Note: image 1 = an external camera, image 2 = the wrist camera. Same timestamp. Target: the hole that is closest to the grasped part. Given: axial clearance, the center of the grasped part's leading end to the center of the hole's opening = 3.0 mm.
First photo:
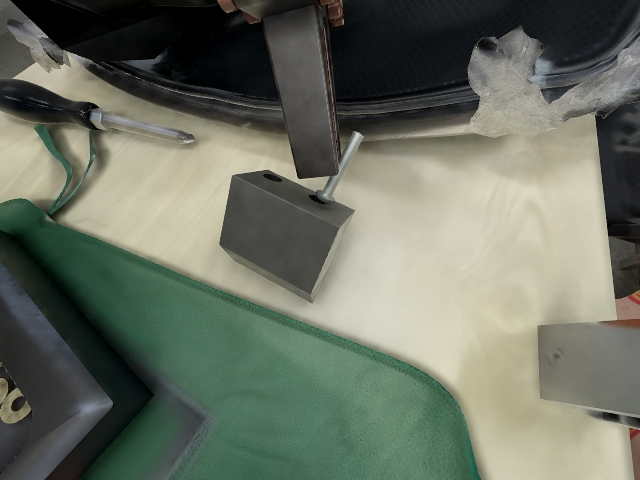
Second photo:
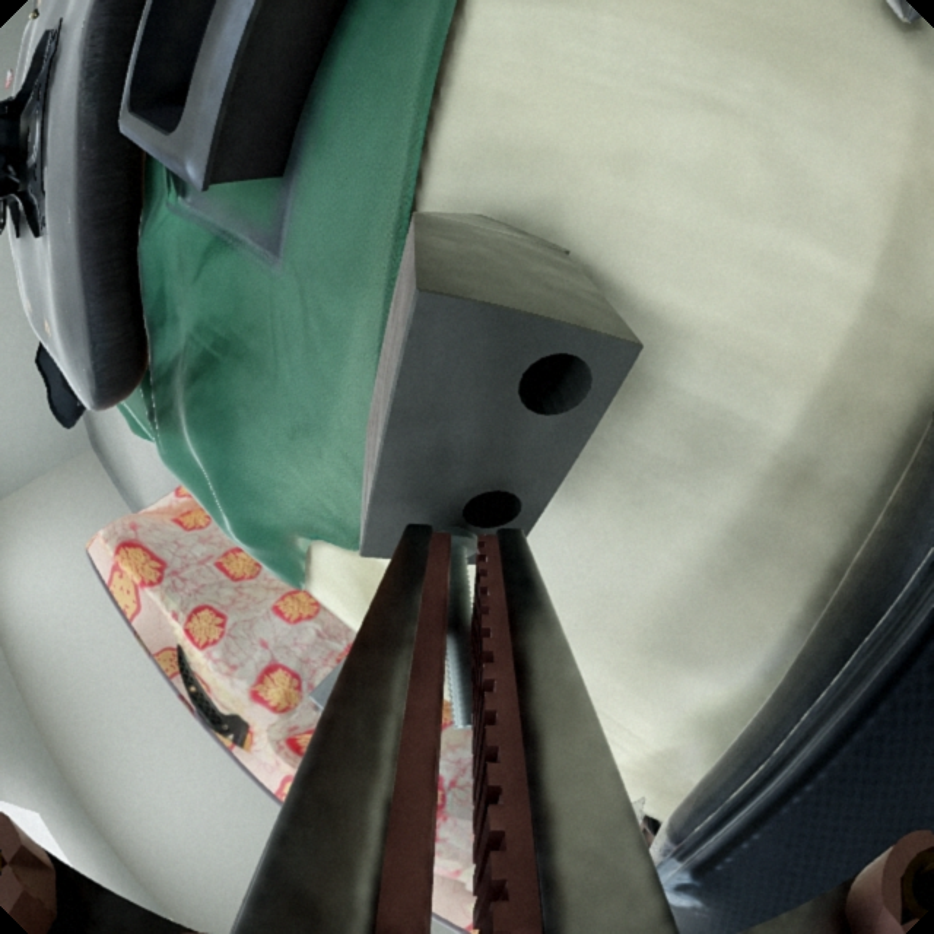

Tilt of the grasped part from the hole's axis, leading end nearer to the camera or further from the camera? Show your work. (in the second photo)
Leading end at (449, 534)
30 mm back along its center line: (465, 685)
If it were straight, that would be at (466, 681)
The difference has a component of 5.7 px further from the camera
At about 1.56 px/mm, that's 5.7 / 1.56 = 3.7 mm
Its tail end leans asin(3.7 / 30) = 7° that way, so its leading end points nearer to the camera
Answer: Nearer
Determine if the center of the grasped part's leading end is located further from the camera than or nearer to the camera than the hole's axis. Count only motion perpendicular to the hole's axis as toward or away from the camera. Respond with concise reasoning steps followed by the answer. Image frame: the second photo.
The second photo: leading end at (449, 534), hole at (492, 510)
The first photo: leading end at (323, 200), hole at (318, 199)
Let g be the gap along the axis, d the offset away from the second photo's camera, and s the offset to the right in the second photo
s ≈ -9.2 mm
In the second photo it looks 3.0 mm out along the axis: 0.8 g + 0.6 d + 0.04 s = 3.0
In the first photo it looks 2.7 mm across the axis (right is positive): 0.99 d - 0.12 s = 2.7
Solving: g = 3.0 mm, d = 1.6 mm
Answer: Further
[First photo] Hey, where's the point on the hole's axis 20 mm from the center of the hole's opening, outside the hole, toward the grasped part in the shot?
(330, 165)
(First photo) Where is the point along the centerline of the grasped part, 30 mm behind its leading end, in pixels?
(350, 148)
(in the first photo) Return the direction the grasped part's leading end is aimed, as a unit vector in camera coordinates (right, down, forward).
[-0.45, 0.78, 0.43]
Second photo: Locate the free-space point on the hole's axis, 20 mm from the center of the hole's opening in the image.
(509, 600)
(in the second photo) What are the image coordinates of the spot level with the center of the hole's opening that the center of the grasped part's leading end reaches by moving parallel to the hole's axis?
(448, 521)
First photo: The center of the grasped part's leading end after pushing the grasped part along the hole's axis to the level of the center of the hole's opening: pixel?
(321, 205)
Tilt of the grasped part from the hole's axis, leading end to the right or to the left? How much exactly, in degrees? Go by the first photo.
Left, 7°
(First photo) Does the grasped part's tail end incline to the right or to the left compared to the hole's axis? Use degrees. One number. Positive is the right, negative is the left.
7
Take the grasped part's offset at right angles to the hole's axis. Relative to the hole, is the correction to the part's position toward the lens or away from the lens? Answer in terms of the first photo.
Away from the lens
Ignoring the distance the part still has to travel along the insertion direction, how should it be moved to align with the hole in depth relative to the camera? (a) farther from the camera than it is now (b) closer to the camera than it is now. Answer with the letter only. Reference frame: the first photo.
a
